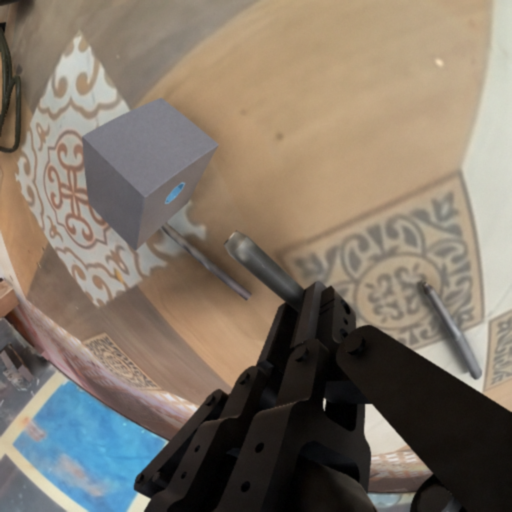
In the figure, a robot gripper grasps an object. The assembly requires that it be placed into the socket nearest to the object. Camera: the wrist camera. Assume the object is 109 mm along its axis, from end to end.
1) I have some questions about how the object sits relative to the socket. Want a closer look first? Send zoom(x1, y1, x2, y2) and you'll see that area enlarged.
zoom(150, 150, 330, 330)
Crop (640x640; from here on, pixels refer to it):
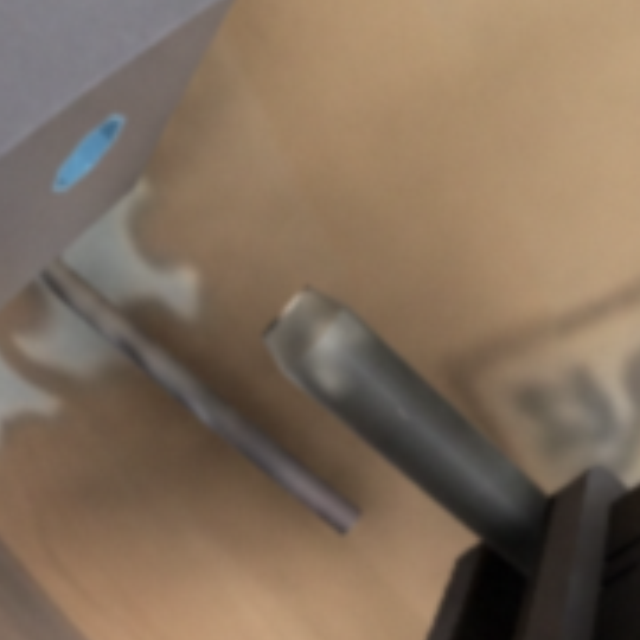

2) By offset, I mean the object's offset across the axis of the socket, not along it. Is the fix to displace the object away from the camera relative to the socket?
Yes

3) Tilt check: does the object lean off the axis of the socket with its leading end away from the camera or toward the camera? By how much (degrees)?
toward, 3 degrees

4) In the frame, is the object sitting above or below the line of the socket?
Above

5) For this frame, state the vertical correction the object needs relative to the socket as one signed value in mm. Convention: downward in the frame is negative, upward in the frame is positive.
-1.7 mm

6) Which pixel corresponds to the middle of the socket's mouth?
[88, 153]

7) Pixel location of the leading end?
[284, 311]

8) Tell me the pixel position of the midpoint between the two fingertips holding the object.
[575, 592]

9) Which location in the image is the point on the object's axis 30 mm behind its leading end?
[476, 482]

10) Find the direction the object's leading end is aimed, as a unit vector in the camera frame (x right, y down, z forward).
[-0.73, -0.66, -0.20]

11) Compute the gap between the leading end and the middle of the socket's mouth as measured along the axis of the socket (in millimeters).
30.9 mm

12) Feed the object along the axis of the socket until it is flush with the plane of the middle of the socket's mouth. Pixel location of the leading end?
[83, 128]

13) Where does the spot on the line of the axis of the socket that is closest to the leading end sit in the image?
[273, 321]
